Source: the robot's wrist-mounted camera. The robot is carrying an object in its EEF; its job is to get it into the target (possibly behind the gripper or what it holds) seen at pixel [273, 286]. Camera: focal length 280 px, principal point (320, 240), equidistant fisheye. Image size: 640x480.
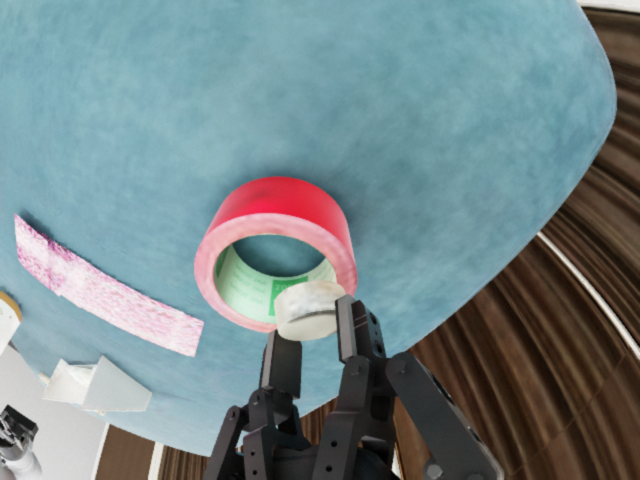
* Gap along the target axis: 10 mm
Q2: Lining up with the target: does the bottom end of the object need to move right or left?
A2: Left
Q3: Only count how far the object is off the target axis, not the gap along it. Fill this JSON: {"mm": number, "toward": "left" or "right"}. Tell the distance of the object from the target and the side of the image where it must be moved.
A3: {"mm": 21, "toward": "left"}
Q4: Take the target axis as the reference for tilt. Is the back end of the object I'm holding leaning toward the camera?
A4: No.
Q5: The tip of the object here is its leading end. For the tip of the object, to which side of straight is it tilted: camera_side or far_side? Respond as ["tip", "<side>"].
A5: ["tip", "camera_side"]
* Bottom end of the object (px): (309, 298)
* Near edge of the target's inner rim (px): (274, 234)
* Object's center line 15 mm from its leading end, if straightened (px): (309, 319)
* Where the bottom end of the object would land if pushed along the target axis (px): (309, 286)
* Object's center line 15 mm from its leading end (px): (314, 322)
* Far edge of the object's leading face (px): (305, 313)
